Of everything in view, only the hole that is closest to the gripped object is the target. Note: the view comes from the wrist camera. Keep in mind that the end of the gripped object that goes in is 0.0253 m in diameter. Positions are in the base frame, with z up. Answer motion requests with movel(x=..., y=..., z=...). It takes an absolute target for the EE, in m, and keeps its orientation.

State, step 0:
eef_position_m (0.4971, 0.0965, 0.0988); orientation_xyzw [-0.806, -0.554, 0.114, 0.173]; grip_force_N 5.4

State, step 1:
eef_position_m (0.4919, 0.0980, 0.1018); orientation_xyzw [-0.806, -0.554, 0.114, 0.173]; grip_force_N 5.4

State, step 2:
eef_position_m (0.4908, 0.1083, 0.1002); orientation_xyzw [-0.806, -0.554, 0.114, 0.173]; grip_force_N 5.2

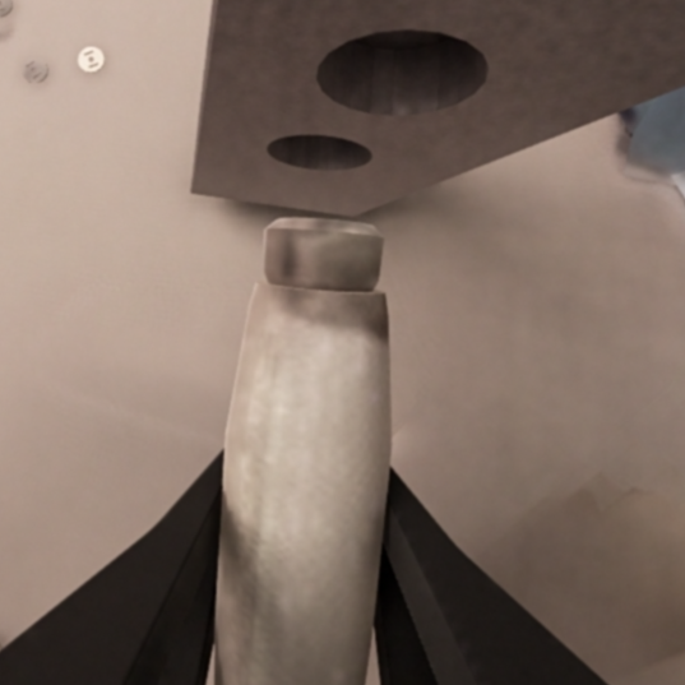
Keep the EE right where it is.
movel(x=0.4908, y=0.1083, z=0.1002)
